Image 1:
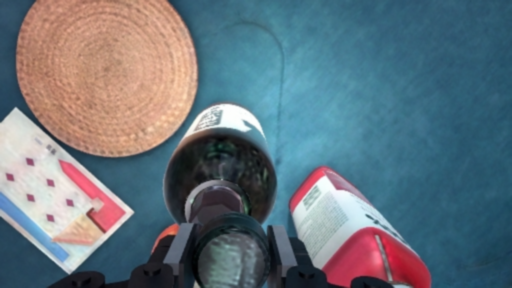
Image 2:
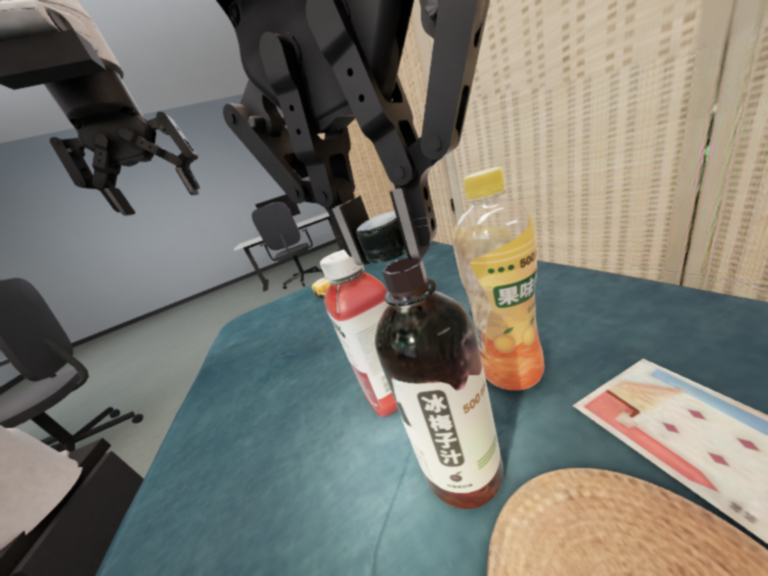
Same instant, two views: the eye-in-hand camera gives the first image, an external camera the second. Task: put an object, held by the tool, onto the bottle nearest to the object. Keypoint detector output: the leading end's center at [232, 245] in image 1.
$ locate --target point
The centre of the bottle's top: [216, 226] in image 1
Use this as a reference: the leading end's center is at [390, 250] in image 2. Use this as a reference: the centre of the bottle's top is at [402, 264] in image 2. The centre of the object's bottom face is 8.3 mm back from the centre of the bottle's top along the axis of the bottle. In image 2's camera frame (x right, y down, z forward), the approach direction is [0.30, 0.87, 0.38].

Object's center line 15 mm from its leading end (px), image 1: [231, 261]
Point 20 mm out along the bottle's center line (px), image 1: [213, 250]
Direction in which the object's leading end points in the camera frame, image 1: [-0.05, -0.10, 0.99]
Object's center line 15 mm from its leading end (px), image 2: [381, 226]
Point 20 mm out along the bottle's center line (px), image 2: [392, 231]
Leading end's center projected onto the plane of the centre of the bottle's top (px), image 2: [394, 263]
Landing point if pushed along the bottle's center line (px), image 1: [232, 236]
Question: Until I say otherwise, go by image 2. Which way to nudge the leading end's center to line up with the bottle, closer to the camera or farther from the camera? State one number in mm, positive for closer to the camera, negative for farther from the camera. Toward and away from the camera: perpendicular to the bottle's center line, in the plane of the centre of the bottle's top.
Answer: 7
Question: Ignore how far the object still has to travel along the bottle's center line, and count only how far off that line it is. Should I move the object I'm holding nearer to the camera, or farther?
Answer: I should move it nearer.
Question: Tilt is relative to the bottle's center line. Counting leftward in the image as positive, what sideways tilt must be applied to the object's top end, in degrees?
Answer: -3°
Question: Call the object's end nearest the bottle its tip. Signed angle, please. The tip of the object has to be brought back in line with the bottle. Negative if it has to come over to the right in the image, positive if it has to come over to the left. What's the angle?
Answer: 3°
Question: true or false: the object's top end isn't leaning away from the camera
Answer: true
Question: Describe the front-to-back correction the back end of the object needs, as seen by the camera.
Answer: Leaning away from the camera
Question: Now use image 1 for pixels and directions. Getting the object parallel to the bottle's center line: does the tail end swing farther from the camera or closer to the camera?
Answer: Farther
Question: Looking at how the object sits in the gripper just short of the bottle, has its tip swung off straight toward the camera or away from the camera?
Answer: Its tip has swung 7° away from the camera.
